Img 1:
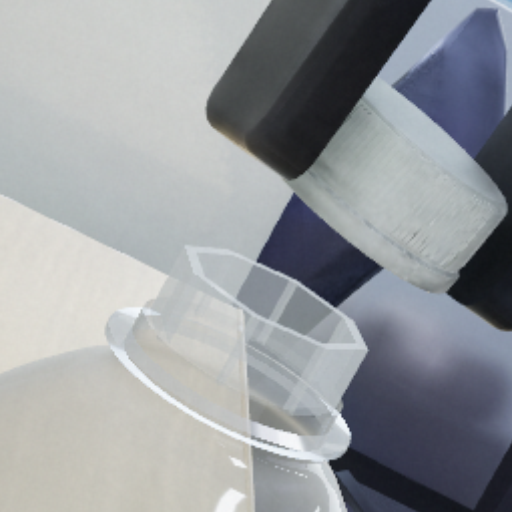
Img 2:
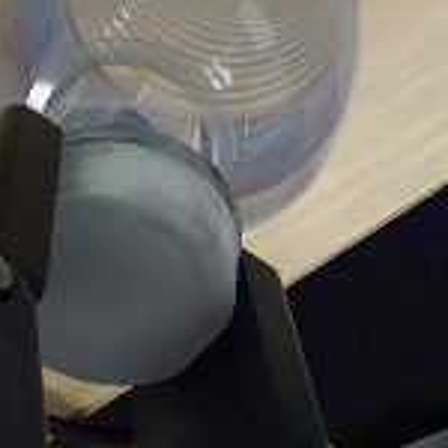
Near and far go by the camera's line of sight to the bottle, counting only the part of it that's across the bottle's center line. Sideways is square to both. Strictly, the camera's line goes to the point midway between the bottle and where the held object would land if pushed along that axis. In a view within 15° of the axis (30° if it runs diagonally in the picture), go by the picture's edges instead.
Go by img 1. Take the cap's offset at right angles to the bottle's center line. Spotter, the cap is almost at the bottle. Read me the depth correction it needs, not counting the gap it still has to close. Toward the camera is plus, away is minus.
+3 mm

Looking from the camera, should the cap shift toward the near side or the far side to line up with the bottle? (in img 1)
Near side

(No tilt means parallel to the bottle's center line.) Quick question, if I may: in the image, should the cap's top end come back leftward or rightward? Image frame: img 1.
It should come back 12° leftward.

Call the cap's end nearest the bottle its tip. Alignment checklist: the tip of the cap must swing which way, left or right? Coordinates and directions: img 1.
right

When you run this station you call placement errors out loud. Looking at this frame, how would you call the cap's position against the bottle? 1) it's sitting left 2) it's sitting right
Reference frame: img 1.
2

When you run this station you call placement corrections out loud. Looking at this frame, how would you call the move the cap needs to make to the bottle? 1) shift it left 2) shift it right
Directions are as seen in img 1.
1
